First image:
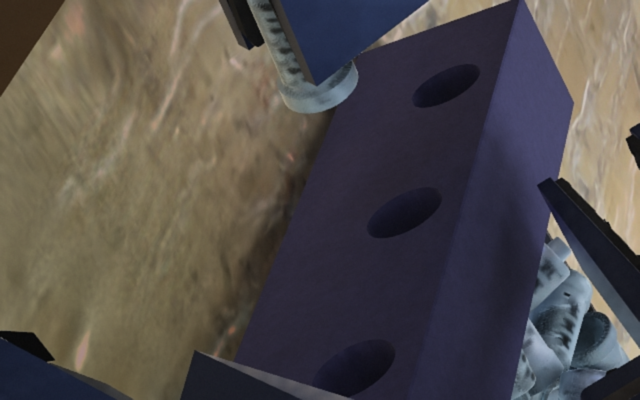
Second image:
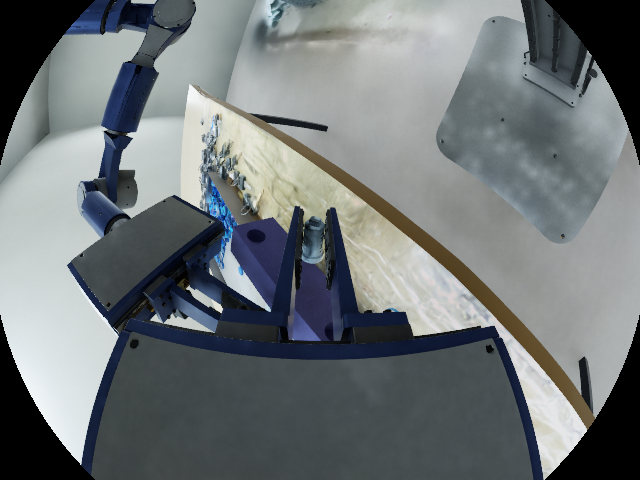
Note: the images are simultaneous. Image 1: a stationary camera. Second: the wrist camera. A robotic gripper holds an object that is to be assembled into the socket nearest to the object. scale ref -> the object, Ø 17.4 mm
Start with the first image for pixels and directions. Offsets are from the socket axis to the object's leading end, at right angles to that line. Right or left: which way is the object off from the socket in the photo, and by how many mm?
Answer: Left, 2.9 mm

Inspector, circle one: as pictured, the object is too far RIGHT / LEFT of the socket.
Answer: Left

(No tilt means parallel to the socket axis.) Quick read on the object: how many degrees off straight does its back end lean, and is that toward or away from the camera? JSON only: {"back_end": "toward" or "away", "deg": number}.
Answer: {"back_end": "toward", "deg": 14.2}

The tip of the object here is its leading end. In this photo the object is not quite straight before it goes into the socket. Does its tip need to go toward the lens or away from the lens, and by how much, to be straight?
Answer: Toward the lens, 14.2°

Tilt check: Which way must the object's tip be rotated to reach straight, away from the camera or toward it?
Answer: The tip must be rotated 14.2° toward the camera.

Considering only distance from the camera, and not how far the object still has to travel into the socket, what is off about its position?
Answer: It is too far from the camera

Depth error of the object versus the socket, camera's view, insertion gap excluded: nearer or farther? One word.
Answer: farther

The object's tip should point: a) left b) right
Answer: b

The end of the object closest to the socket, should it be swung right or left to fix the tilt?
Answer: It should be swung right.

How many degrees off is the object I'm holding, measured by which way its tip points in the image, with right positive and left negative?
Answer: -4.0°
